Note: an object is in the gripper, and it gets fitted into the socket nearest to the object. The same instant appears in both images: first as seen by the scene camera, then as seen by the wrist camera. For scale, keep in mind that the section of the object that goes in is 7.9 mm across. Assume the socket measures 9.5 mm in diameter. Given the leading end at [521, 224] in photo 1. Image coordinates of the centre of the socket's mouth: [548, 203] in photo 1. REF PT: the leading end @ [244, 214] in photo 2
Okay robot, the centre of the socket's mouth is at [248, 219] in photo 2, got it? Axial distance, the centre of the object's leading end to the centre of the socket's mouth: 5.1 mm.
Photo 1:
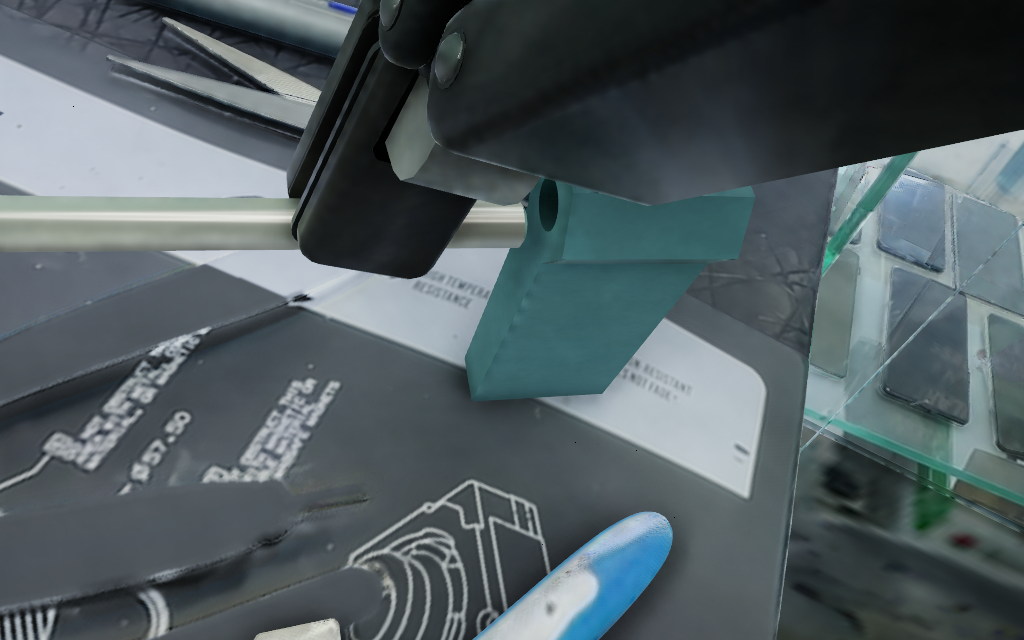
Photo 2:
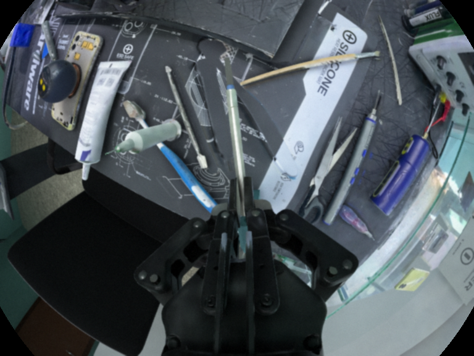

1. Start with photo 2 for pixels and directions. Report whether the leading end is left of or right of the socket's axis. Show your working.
Leading end at [244, 214], socket at [248, 219]
Gap along the axis ≈ 5.1 mm
Pushed straight in, it lands at [245, 219]
Its miss has a component of 3.4 px left
Scale that way ≈ 1.08 px/mm
Offset = 3.4 / 1.08 = 3.1 mm
Answer: Left

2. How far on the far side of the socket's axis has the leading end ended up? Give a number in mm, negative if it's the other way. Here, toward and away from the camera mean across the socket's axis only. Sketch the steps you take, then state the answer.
Photo 2: leading end at [244, 214], socket at [248, 219]
Photo 1: leading end at [521, 224], socket at [548, 203]
Let g be the gap along the axis, d the offset away from photo 2's camera, and s the offset to the right in photo 2
s ≈ -3.1 mm
In photo 2 it looks 5.3 mm out along the axis: 0.83 g + 0.56 d + 0.01 s = 5.3
In photo 1 it looks 3.5 mm across the axis (down is positive): 0.76 d - 0.65 s = 3.5
Solving: g = 5.1 mm, d = 2.0 mm
Answer: 2.0

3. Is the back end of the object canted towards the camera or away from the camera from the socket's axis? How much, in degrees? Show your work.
If it were straight, the object would be seen about 58° from end-on
It's seen about 59° from end-on
Its back end leans 59 - 58 = 1° away from the camera, so its leading end points towards the camera
Answer: 1° away
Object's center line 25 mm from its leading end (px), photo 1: [372, 224]
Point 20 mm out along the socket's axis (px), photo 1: [433, 201]
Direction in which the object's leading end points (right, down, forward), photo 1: [0.95, -0.03, 0.30]
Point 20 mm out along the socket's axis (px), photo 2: [247, 201]
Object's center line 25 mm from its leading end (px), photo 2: [242, 189]
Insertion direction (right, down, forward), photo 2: [0.11, 0.93, 0.35]
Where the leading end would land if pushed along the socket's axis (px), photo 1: [550, 224]
